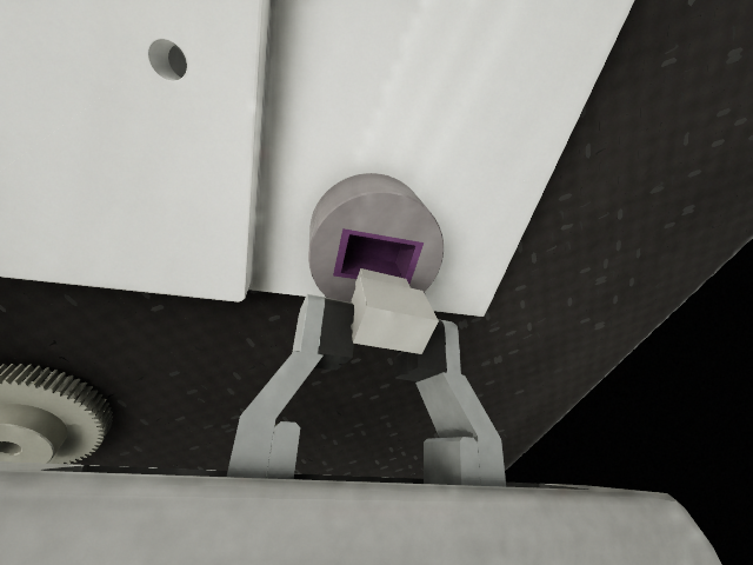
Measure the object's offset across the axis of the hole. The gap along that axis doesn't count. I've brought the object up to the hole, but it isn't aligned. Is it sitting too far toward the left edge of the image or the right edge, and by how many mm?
The left edge, 2 mm
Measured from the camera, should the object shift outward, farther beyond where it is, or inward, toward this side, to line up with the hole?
Inward
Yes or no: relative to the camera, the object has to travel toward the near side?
Yes
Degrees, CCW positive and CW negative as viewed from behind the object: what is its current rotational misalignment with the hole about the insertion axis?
-5°
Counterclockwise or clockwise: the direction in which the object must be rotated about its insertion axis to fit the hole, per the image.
counterclockwise
